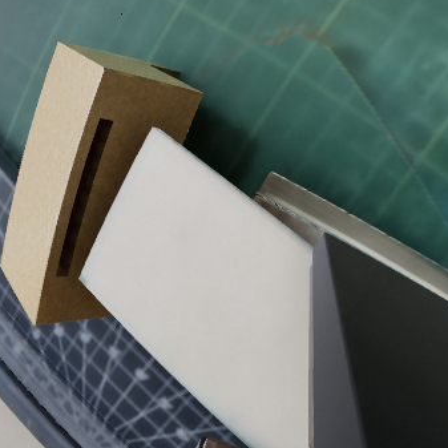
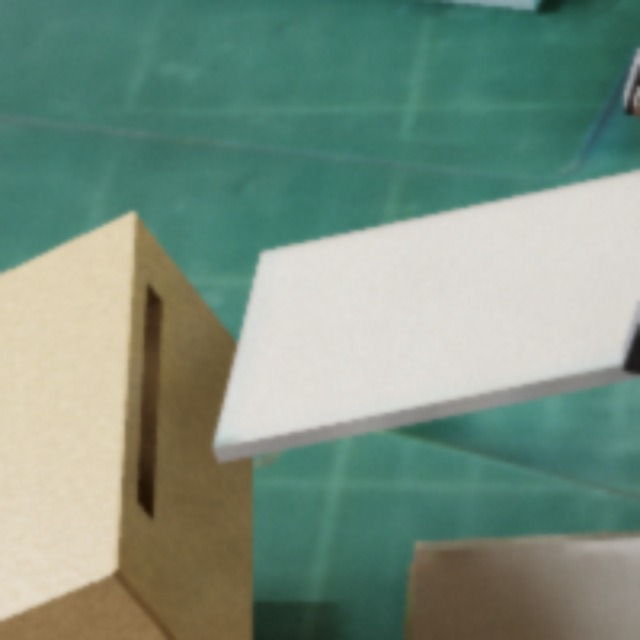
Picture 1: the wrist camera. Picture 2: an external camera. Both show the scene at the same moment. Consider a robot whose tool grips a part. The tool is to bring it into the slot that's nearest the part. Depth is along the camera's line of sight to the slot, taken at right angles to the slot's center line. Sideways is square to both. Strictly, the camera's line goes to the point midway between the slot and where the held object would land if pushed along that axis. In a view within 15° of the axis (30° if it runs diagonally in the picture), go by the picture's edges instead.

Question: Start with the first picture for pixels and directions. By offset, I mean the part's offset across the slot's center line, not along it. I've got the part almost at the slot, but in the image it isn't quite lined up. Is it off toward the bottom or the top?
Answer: top

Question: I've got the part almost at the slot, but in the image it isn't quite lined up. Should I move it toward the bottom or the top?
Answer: bottom

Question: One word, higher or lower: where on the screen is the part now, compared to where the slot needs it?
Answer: higher

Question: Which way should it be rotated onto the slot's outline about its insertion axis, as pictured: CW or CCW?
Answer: CCW

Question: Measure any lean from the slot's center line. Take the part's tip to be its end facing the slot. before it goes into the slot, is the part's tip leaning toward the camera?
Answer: yes

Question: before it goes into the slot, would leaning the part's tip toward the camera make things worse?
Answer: yes

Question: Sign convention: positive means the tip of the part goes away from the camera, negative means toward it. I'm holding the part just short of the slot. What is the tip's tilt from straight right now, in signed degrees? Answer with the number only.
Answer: -12

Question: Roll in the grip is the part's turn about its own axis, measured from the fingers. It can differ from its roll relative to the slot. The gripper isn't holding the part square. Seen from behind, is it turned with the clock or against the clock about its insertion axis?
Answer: It's turned with the clock.

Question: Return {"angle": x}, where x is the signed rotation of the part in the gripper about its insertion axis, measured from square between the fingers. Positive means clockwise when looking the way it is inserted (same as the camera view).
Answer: {"angle": 4}

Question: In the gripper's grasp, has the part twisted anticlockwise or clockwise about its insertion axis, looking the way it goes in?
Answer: Clockwise
